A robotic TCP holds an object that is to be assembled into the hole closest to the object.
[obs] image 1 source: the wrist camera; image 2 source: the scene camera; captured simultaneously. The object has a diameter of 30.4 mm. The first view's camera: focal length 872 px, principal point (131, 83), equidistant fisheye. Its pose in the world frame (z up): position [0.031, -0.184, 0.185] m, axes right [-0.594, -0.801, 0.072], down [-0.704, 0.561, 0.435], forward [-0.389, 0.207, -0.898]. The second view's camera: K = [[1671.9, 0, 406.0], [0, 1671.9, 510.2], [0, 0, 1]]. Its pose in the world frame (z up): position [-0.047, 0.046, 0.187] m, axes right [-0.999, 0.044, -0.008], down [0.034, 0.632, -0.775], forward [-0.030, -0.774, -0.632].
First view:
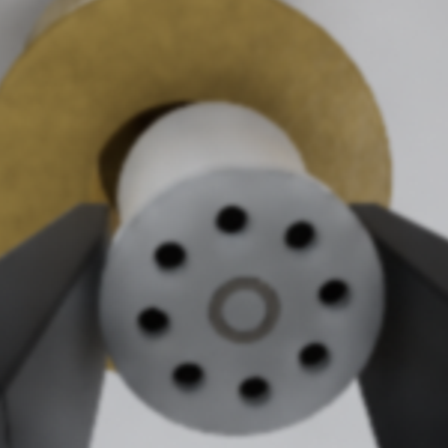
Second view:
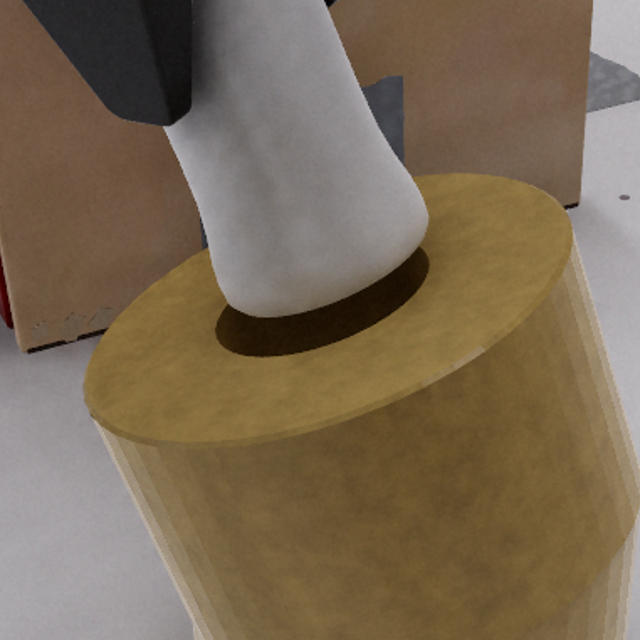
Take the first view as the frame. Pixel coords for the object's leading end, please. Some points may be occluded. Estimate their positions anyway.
(212, 193)
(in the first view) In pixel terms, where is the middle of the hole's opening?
(184, 194)
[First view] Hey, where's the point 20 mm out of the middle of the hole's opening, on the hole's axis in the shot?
(189, 232)
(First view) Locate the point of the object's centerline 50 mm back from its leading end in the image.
(239, 293)
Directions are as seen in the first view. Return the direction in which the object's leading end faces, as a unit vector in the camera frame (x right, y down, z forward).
[0.03, -0.09, 1.00]
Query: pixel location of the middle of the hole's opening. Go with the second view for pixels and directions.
(321, 295)
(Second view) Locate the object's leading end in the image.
(330, 263)
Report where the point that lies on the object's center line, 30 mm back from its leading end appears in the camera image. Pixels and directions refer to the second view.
(242, 62)
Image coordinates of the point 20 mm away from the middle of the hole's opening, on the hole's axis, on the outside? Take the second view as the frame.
(270, 163)
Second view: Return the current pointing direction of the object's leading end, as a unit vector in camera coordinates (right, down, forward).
[0.36, 0.79, 0.50]
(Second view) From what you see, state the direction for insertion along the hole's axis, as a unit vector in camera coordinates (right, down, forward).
[0.30, 0.79, 0.53]
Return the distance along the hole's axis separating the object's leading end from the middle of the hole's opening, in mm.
2.4 mm
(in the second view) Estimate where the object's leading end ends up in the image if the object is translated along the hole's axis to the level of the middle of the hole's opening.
(335, 278)
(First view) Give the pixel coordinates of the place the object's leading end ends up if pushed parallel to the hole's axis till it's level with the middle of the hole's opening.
(211, 189)
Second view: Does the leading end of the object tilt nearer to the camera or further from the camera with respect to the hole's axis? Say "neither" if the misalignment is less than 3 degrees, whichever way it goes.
neither
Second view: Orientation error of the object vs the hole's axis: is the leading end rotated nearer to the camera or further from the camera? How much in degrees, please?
Nearer, 2 degrees
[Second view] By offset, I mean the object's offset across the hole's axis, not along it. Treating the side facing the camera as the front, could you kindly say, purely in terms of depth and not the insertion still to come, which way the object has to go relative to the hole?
Toward the front
